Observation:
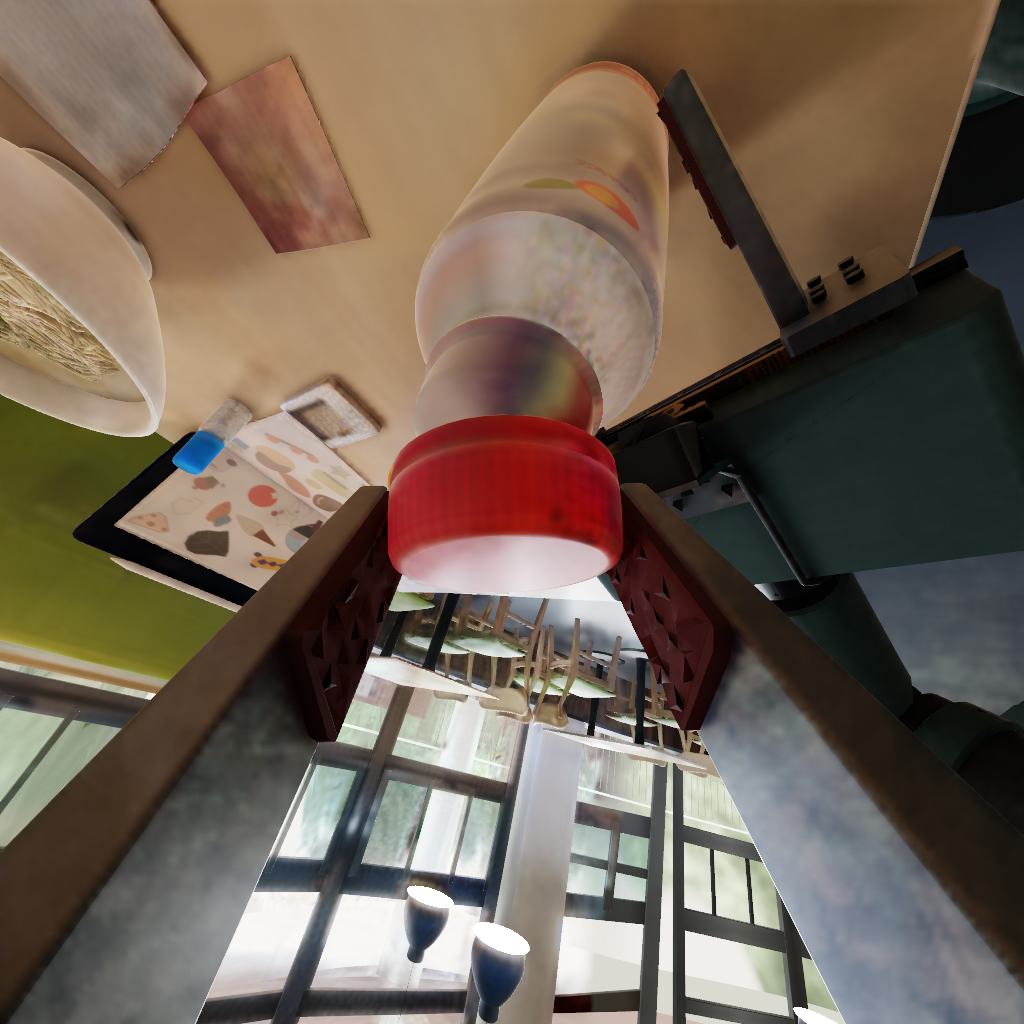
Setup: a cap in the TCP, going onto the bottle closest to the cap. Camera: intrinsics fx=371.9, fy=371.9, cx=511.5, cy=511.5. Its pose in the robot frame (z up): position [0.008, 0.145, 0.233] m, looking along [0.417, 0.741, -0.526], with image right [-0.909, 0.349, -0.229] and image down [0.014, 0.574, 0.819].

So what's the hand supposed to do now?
Swing the cap's back end 16° to the left and 5° toward the viewer, pivoting on its leading end. Shift the cap 4 mm to the left and 1 mm away from the viewer. Then guide it straight on.

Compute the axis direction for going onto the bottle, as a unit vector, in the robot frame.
[0.00, 0.00, -1.00]

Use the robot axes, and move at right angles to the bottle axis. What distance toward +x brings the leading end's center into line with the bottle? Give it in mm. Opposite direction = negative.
+3

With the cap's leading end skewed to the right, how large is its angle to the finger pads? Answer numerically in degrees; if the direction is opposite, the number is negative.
0

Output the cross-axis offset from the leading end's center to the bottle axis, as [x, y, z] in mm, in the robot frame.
[3.4, -1.3, 0.0]
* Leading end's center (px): [504, 482]
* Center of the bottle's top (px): [497, 447]
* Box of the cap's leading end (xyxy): [392, 412, 614, 523]
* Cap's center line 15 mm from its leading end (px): [506, 558]
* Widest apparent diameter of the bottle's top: 179 px
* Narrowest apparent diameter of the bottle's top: 119 px
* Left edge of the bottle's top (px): [411, 418]
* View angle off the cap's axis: 61°
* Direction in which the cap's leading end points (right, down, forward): [-0.03, -0.91, 0.41]
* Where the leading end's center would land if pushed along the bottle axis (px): [514, 450]
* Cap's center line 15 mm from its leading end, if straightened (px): [483, 551]
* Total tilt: 17°
